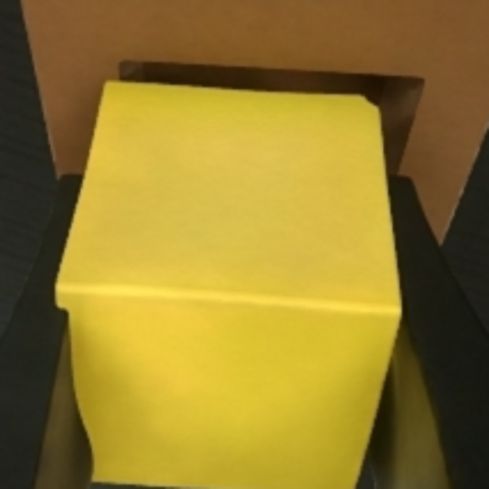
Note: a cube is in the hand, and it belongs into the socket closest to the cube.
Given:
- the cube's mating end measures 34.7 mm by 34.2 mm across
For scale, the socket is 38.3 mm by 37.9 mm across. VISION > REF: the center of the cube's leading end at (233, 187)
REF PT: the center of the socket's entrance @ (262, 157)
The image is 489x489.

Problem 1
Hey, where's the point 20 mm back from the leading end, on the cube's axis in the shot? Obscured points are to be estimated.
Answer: (230, 298)
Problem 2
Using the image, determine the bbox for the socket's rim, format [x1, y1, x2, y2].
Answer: [114, 59, 426, 236]
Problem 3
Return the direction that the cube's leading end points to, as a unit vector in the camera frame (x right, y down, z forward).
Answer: [0.01, -0.63, 0.78]
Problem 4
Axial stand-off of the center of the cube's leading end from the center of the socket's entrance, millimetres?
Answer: 5.0 mm
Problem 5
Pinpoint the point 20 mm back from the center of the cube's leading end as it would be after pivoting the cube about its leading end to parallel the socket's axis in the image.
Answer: (225, 322)
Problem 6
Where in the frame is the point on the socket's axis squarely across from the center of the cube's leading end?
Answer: (261, 187)
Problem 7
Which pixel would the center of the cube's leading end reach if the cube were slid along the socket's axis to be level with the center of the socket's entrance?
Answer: (235, 158)
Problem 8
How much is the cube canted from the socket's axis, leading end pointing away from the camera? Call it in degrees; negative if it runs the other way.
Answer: 14.5
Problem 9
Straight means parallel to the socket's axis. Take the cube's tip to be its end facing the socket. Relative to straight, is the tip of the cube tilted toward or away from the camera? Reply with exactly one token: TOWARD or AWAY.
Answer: AWAY
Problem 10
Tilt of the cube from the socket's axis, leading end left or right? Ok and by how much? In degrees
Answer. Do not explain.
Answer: Left, 1.4°
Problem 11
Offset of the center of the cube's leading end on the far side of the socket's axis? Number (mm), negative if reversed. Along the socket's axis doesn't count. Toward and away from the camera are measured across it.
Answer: 0.4
